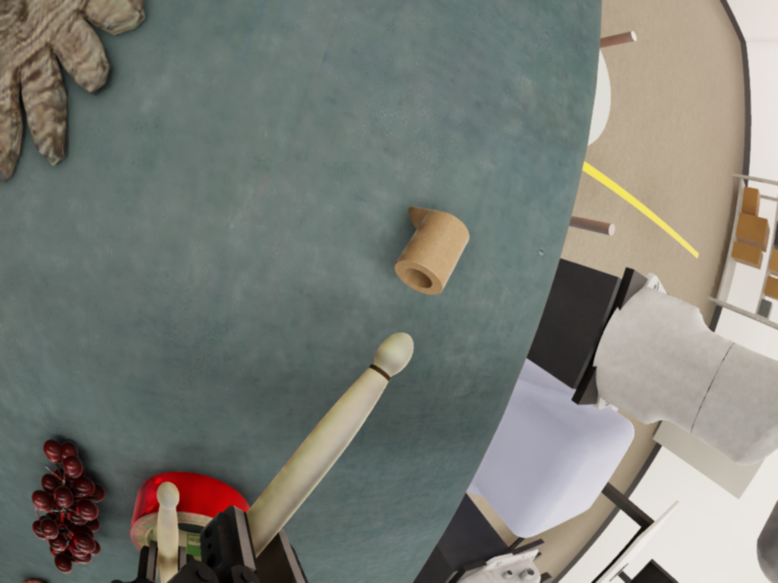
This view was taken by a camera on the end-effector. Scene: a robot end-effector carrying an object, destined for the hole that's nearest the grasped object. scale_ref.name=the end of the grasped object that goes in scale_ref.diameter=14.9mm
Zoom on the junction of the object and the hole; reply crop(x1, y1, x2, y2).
crop(270, 250, 480, 460)
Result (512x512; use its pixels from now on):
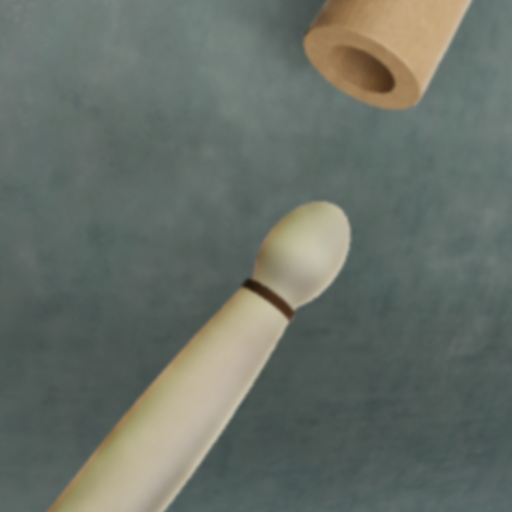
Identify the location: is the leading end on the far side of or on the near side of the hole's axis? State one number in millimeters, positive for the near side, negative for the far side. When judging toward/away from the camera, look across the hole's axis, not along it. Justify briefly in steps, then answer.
Leading end at (337, 207), hole at (361, 69)
Gap along the axis ≈ 33.5 mm
Pushed straight in, it lands at (411, 73)
Its miss has a component of 21.6 px to the near side
Scale that way ≈ 2.21 px/mm
Offset = 21.6 / 2.21 = 9.8 mm
Final answer: +9.8
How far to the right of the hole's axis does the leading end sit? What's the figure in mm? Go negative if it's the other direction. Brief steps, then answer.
Leading end at (337, 207), hole at (361, 69)
Gap along the axis ≈ 33.5 mm
Pushed straight in, it lands at (411, 73)
Its miss has a component of 45.3 px right
Scale that way ≈ 4.69 px/mm
Offset = 45.3 / 4.69 = 9.7 mm
Final answer: +9.7
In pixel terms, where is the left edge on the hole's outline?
(328, 51)
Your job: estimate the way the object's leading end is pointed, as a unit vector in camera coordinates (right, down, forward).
[0.58, -0.73, 0.36]
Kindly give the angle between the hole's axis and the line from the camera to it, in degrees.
63°
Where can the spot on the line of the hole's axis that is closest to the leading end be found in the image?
(287, 196)
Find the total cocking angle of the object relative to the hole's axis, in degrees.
7°
